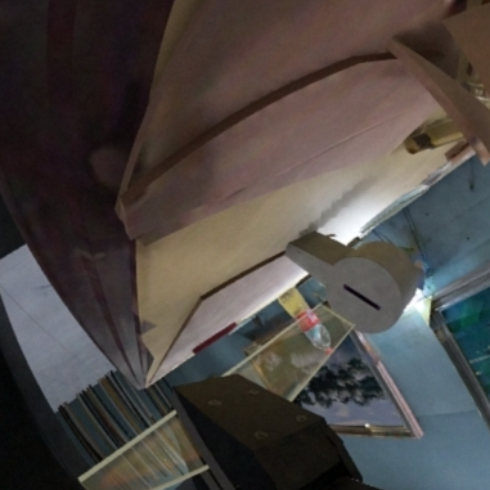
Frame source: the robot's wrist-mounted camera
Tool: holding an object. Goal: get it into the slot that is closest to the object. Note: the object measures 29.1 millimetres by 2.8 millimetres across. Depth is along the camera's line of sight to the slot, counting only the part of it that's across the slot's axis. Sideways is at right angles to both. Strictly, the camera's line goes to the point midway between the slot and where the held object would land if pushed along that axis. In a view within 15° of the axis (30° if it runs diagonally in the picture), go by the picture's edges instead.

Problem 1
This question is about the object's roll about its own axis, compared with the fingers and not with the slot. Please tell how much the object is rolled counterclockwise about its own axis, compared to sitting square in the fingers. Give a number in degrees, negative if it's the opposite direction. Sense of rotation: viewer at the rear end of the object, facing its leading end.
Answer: 0
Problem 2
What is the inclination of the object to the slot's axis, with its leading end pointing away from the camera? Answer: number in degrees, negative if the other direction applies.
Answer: 20
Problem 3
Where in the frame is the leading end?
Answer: [338, 314]
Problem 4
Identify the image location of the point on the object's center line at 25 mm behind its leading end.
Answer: [327, 325]
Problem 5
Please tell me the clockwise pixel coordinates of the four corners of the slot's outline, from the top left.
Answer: [346, 285], [378, 305], [376, 309], [345, 289]
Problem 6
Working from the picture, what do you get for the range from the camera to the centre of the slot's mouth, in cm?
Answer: 23.9 cm
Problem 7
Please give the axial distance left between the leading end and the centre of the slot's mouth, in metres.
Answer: 0.034
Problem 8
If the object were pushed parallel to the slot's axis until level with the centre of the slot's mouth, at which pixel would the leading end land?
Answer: [358, 295]
